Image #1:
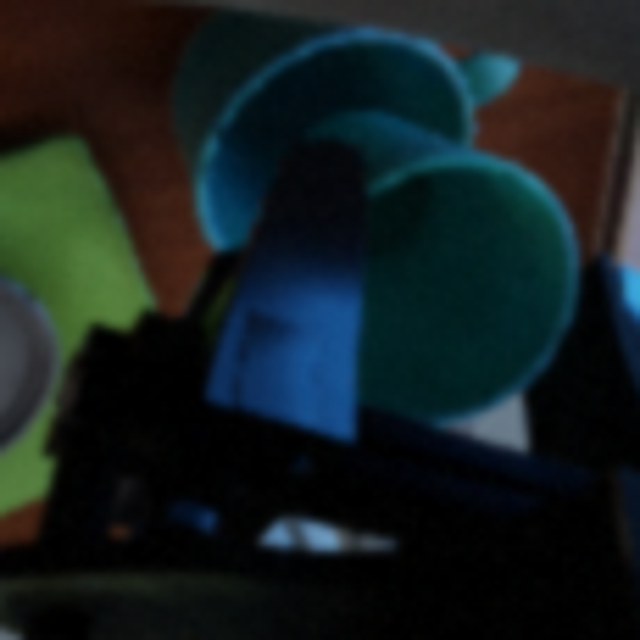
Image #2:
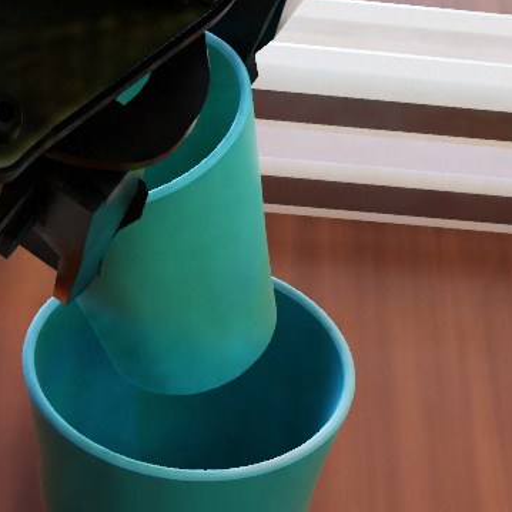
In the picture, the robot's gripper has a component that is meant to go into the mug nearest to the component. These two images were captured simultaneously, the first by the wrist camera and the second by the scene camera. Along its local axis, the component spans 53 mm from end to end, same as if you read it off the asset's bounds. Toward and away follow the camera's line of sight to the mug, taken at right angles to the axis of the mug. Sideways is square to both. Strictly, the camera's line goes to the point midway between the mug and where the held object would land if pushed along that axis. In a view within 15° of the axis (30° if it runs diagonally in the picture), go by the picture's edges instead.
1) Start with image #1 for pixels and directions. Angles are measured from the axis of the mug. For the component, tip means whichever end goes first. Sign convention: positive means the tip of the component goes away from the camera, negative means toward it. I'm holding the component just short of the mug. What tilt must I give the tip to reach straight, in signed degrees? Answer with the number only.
-20
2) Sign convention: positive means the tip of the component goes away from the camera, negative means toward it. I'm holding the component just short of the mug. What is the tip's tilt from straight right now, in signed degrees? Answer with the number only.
20
